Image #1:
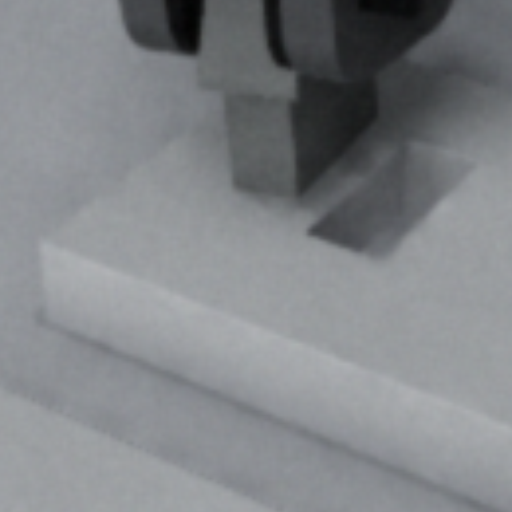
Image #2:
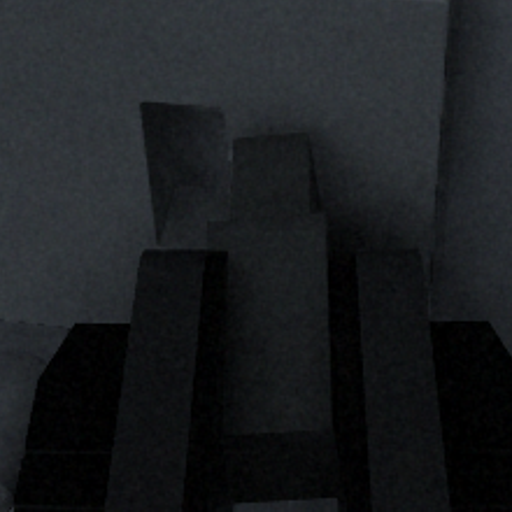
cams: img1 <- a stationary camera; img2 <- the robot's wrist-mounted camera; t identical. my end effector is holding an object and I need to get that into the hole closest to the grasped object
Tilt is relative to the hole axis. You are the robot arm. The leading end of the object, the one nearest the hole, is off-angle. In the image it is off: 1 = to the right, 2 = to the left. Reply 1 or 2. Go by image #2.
2
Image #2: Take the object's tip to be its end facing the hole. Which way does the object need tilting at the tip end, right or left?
Right
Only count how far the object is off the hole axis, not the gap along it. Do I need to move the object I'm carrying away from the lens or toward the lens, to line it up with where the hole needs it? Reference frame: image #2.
I need to move it away from the lens.
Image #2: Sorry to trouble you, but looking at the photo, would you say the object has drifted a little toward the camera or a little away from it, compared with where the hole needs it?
toward
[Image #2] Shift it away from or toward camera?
Away
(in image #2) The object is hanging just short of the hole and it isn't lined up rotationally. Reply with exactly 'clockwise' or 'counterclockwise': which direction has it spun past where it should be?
counterclockwise
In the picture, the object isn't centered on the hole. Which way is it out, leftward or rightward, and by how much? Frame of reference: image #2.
Rightward, 9 mm
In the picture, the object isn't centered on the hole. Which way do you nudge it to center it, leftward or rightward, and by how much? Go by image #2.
Leftward, 9 mm
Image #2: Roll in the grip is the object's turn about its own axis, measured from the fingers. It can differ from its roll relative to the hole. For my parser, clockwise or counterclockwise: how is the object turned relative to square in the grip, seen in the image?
counterclockwise
